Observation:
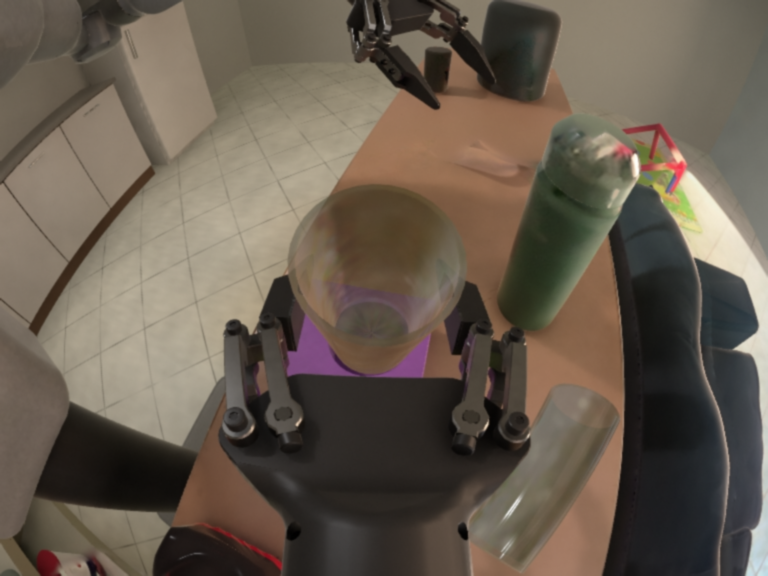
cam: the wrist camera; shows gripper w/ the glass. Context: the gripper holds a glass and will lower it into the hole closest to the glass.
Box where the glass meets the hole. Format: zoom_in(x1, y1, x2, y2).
zoom_in(130, 120, 490, 480)
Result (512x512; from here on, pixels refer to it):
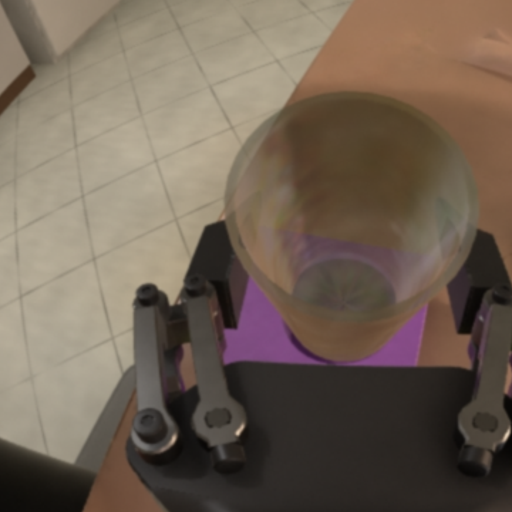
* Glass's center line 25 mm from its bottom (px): [344, 293]
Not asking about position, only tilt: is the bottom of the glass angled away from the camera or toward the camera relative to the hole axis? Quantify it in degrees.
Away, 13°
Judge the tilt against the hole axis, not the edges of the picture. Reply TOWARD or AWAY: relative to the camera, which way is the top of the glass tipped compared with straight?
TOWARD
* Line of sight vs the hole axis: 26°
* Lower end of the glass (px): [343, 305]
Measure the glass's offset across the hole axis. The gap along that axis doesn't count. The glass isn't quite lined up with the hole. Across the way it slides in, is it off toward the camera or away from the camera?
toward
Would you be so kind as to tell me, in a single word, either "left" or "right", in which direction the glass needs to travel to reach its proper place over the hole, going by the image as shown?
left
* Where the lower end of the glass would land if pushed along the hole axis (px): [344, 313]
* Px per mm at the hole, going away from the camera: 1.6
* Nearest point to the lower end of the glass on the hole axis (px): [338, 300]
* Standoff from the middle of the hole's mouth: 11 mm
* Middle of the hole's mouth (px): [339, 308]
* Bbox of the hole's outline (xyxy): [281, 258, 398, 364]
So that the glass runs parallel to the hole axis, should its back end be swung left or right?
Left
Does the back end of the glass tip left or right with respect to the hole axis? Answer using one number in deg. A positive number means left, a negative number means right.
-3
